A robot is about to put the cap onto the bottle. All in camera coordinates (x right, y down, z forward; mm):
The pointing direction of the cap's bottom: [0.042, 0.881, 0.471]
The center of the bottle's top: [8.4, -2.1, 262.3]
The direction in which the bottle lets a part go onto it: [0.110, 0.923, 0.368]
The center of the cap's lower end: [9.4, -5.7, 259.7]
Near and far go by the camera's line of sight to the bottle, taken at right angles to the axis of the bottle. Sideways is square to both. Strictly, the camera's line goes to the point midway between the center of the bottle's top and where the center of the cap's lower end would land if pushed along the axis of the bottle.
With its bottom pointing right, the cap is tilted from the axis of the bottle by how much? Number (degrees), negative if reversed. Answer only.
-4
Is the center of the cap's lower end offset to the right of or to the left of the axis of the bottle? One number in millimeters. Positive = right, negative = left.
1.5
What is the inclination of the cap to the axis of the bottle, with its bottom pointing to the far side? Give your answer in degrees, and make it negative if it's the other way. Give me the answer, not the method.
6
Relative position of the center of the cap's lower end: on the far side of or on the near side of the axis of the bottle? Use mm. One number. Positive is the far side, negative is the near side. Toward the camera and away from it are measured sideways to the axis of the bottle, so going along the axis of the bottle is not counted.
-1.0
